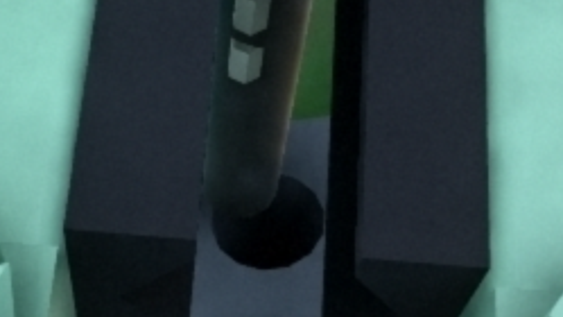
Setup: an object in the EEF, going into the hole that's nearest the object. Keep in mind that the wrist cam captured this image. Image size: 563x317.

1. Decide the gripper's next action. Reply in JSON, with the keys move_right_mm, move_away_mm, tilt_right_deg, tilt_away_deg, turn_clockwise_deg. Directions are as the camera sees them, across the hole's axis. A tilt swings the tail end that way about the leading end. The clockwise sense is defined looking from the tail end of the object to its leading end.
{"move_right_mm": 3.8, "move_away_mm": -4.8, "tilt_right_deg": -5, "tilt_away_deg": 6, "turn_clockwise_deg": 0}
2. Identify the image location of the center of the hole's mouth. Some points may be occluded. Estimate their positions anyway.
(267, 220)
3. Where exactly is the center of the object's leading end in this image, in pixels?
(238, 188)
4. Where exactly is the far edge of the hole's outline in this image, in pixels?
(265, 172)
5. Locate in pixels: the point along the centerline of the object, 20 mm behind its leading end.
(248, 113)
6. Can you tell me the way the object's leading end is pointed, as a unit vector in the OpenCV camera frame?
[-0.12, 0.52, 0.84]
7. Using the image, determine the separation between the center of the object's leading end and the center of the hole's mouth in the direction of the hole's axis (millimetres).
0.8
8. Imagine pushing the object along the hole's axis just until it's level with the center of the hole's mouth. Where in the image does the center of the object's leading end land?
(238, 191)
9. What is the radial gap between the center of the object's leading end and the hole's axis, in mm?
6.1
